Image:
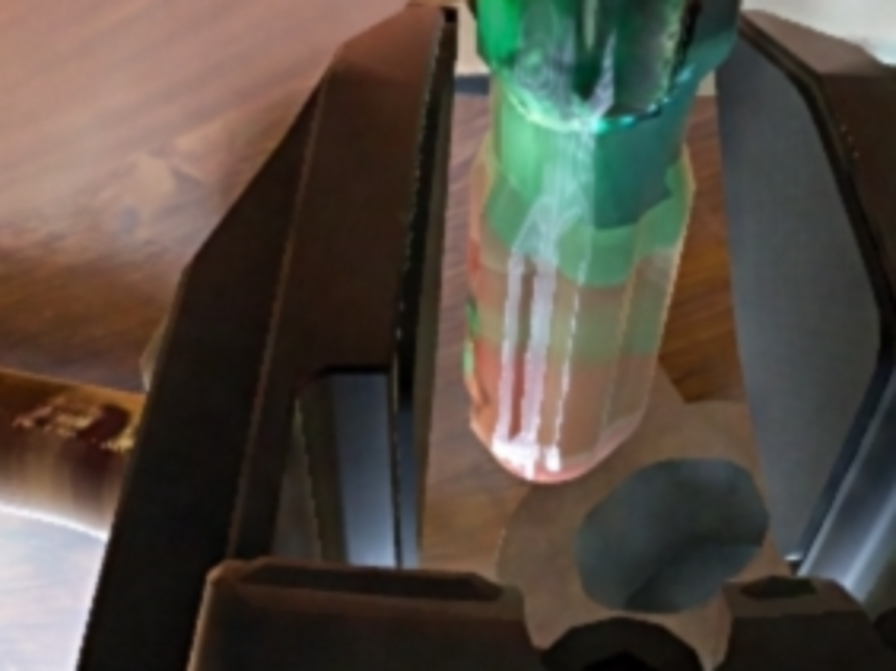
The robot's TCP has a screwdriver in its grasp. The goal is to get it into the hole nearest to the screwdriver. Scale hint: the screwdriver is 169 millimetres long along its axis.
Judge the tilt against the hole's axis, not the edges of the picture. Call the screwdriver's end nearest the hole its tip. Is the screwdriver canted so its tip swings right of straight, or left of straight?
Left
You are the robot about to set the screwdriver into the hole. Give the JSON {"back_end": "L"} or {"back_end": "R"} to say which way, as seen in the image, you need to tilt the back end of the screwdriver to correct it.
{"back_end": "L"}
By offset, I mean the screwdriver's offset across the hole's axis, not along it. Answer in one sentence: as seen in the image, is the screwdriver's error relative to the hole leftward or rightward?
Its error is leftward.
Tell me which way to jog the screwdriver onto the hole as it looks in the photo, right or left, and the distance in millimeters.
Right, 8.9 millimeters
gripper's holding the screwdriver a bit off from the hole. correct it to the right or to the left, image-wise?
to the right
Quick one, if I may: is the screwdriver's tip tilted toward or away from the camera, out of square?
Away
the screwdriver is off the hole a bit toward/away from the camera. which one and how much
away, 6.7 mm
